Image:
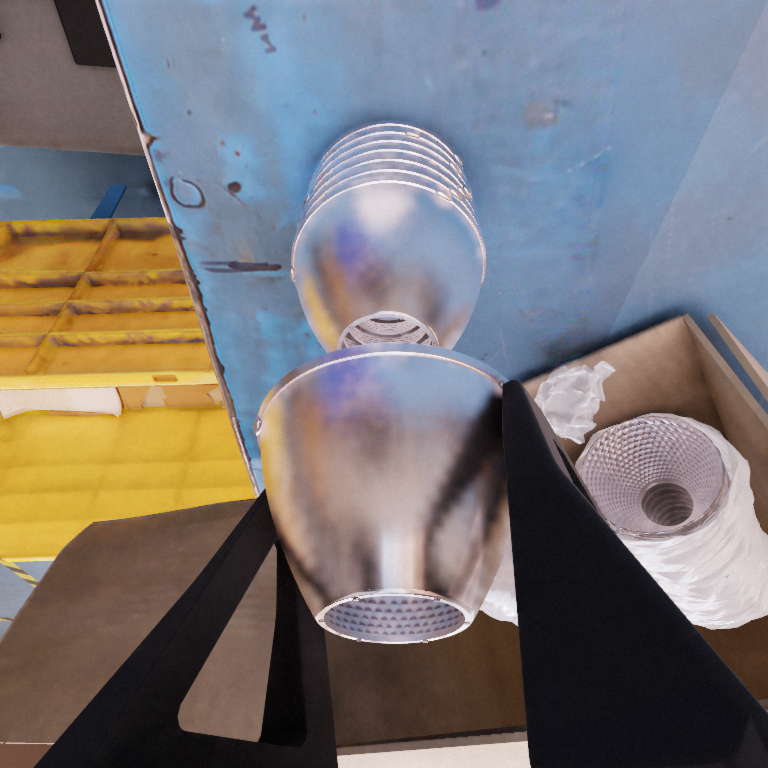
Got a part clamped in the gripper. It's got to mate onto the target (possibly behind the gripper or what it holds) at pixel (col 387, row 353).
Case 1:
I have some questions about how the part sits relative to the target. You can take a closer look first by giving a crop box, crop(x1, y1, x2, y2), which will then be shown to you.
crop(150, 200, 620, 670)
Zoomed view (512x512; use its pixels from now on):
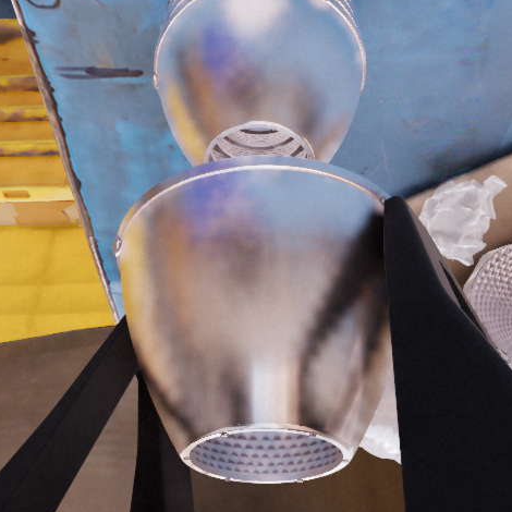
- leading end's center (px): (265, 263)
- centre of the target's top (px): (258, 167)
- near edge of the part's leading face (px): (267, 153)
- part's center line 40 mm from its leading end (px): (265, 431)
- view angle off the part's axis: 53.6 degrees
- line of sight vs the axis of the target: 43.0 degrees
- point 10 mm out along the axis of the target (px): (257, 192)
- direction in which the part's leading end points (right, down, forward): [0.01, -0.73, 0.68]
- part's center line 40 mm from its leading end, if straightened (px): (264, 431)
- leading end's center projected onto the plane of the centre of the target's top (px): (265, 174)

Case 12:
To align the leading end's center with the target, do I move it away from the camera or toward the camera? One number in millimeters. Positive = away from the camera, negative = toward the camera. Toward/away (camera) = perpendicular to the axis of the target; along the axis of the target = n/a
-2.8

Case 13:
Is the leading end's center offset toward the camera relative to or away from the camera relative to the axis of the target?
away

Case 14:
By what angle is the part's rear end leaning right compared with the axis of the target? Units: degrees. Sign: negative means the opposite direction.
+0.4
